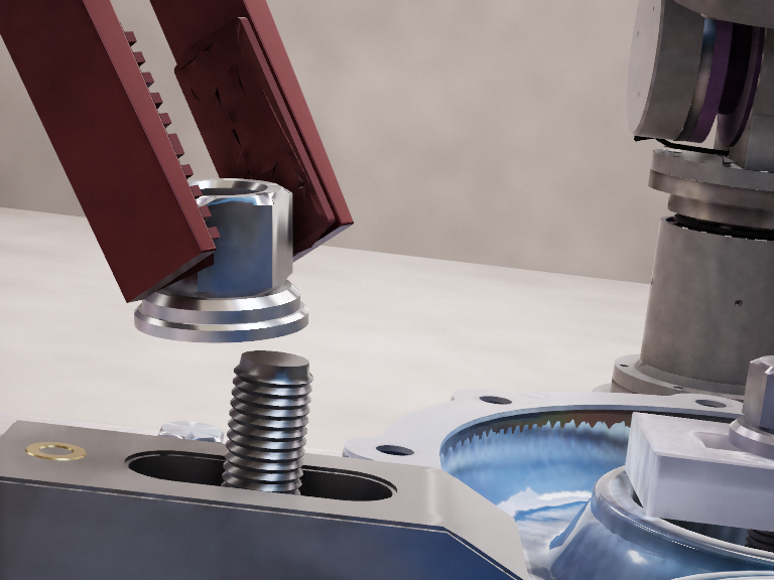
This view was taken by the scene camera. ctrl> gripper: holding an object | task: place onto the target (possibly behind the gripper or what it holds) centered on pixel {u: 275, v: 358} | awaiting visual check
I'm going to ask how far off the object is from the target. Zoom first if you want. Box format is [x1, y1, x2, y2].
[30, 130, 350, 450]
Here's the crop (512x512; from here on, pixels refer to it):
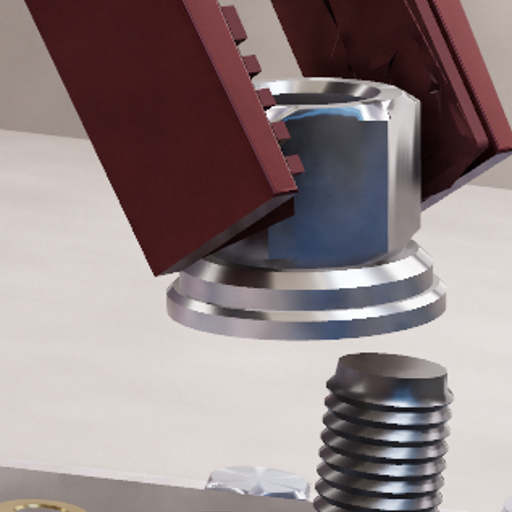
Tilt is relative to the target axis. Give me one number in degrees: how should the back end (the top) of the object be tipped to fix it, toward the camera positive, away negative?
-2°
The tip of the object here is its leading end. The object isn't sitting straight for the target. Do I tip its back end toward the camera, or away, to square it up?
Away
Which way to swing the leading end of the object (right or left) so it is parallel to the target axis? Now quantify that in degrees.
7° left
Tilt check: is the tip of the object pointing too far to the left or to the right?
right
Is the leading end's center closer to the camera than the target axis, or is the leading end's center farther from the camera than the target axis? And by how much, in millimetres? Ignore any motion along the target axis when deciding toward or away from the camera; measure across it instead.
5 mm farther
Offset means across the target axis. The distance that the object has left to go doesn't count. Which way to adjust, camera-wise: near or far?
Near.
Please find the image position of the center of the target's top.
x=393, y=365
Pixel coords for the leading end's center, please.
x=307, y=307
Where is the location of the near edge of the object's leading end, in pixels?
x=301, y=340
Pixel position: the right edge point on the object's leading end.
x=446, y=306
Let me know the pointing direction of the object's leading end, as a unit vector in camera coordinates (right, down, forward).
[-0.01, 0.98, 0.21]
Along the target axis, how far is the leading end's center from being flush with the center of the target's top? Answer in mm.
5 mm
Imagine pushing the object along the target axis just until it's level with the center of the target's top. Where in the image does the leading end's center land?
x=302, y=347
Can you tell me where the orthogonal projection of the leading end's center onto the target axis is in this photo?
x=397, y=324
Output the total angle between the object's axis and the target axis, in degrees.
7
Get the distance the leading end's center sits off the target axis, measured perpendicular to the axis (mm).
11
